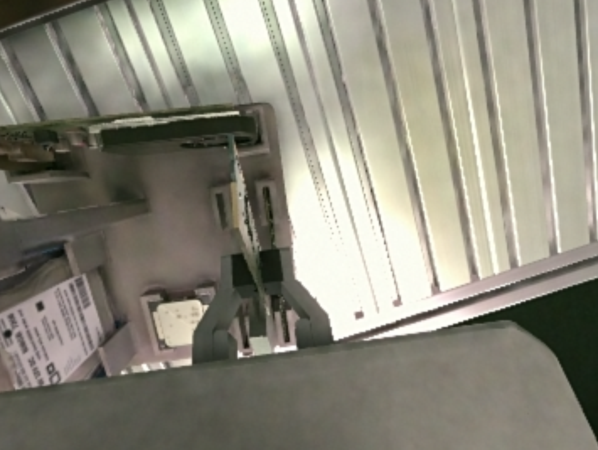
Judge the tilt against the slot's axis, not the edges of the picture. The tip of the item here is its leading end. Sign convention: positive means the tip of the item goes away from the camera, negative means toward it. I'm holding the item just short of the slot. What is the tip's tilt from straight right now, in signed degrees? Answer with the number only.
18

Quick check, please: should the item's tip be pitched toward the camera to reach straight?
Yes

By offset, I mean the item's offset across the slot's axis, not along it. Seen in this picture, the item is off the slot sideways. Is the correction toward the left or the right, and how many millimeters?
Toward the left, 8.8 mm

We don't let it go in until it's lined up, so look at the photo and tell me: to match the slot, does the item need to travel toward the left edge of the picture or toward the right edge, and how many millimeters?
Toward the left edge, 8.8 mm
